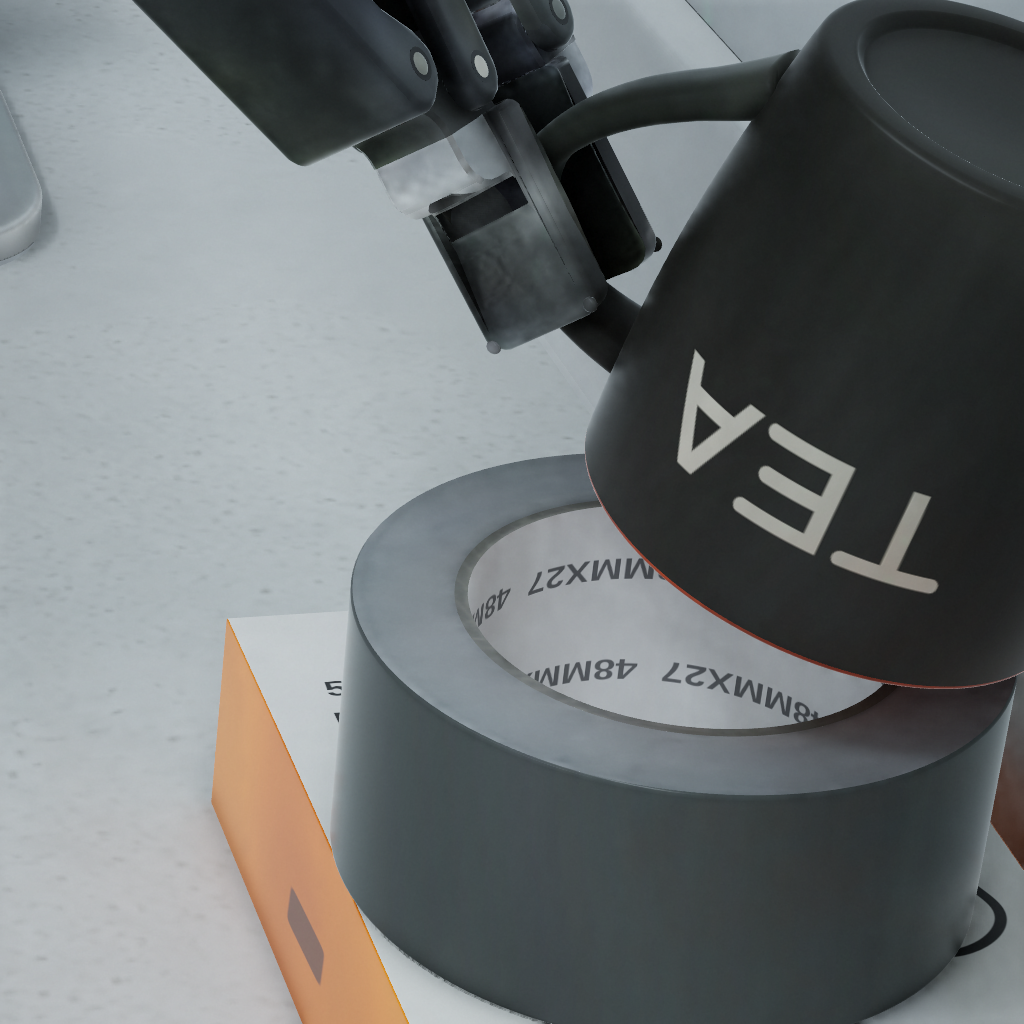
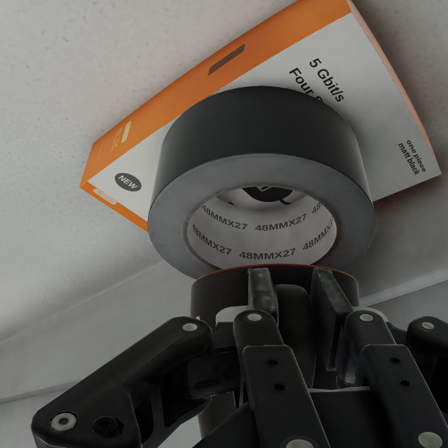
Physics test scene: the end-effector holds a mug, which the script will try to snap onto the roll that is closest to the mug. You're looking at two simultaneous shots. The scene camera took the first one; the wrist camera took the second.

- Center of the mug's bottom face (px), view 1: (822, 527)
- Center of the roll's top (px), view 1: (685, 610)
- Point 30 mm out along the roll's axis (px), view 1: (707, 458)
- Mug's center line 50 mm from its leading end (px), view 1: (936, 289)
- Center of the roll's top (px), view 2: (261, 237)
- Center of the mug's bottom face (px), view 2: (274, 288)
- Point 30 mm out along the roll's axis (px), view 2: (262, 288)
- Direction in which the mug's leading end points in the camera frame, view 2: [0.02, -0.96, 0.29]
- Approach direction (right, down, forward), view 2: [0.05, -0.85, 0.52]
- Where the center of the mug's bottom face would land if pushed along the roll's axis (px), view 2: (273, 258)
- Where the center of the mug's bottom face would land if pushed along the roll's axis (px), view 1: (807, 622)
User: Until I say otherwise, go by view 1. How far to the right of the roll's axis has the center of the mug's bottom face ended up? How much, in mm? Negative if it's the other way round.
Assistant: 21.2
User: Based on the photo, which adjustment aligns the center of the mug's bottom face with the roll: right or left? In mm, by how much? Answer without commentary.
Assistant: Left, 21.2 mm
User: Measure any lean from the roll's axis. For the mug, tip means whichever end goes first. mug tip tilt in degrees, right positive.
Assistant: -14
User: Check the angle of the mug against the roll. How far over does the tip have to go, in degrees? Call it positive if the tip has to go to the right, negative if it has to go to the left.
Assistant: +14°
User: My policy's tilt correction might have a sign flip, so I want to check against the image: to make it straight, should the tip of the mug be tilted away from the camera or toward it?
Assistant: The tip should be tilted toward the camera.
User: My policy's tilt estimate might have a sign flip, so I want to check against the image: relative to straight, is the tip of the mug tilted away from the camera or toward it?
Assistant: The tip is tilted away from the camera.
